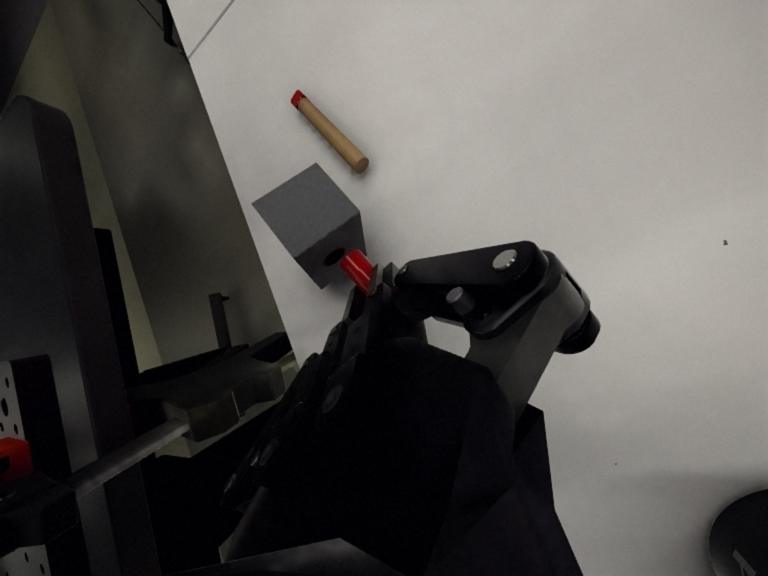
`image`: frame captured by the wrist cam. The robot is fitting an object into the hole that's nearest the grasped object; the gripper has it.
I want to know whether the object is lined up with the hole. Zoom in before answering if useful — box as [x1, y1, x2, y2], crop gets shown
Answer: [280, 200, 380, 300]
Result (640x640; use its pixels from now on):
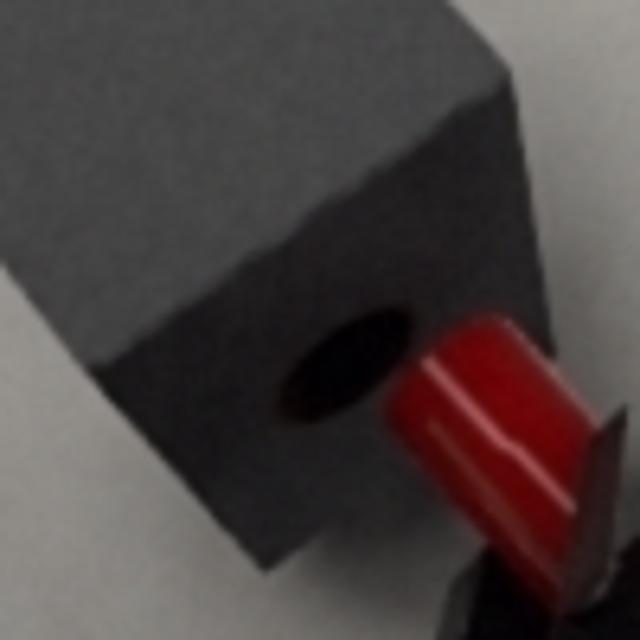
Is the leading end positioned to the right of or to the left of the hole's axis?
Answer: right
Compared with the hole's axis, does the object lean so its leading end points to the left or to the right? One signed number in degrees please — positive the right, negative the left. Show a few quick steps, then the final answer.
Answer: Leading end at (447, 370)
10 mm back along its center line: (512, 447)
If it were straight, that would be at (510, 446)
The difference has a component of 1.0 px to the right
At about 10.49 px/mm, that's 1.0 / 10.49 = 0.1 mm
Its back end leans asin(0.1 / 10) = 1° that way, so its leading end points to the left
Answer: -1
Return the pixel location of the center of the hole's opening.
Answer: (346, 367)
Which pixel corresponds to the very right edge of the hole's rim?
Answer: (410, 316)
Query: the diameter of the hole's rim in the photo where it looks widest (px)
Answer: 163
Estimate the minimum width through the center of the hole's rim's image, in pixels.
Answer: 69
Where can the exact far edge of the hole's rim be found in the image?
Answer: (369, 392)
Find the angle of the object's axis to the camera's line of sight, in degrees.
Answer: 71
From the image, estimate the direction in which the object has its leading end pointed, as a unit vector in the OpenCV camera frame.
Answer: [-0.64, -0.75, 0.16]
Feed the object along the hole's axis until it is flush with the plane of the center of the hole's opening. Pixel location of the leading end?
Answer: (397, 311)
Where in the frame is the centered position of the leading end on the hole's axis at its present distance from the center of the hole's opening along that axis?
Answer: (394, 426)
